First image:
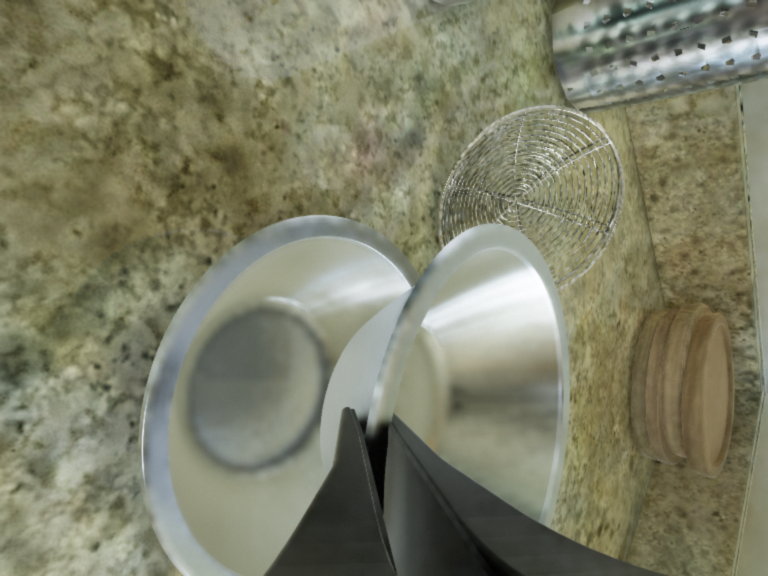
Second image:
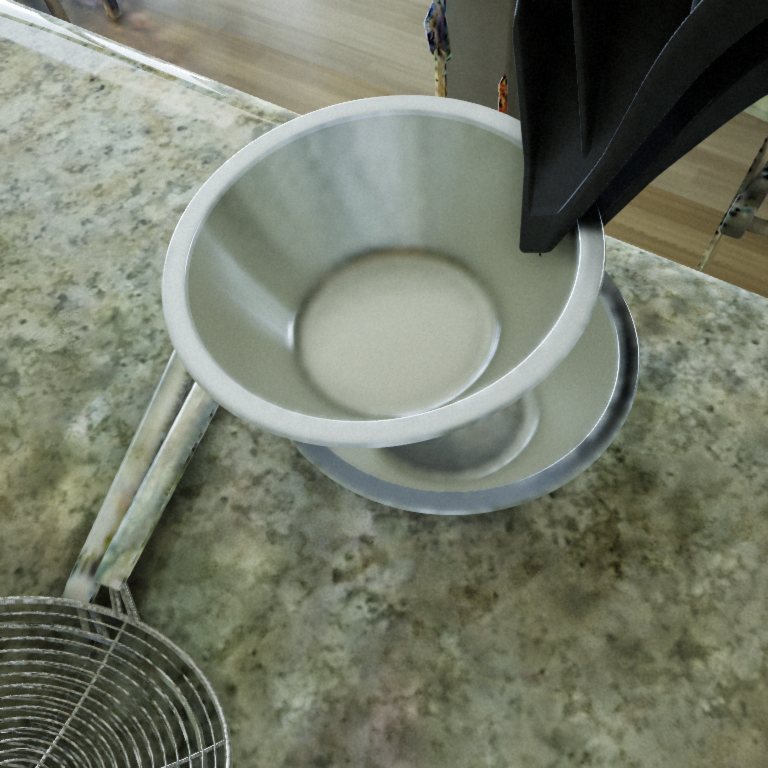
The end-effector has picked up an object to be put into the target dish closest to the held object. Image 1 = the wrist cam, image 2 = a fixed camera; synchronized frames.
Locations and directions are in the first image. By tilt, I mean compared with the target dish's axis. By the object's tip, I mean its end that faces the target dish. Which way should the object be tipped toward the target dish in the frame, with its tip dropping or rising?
rising

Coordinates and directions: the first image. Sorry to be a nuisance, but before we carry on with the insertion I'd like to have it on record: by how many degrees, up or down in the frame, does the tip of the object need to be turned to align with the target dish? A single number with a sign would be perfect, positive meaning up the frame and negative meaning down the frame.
+2°

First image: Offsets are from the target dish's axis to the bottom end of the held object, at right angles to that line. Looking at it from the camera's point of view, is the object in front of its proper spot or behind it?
behind

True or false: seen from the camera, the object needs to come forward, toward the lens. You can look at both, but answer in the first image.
True

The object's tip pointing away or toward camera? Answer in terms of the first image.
toward

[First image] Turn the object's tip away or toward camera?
away
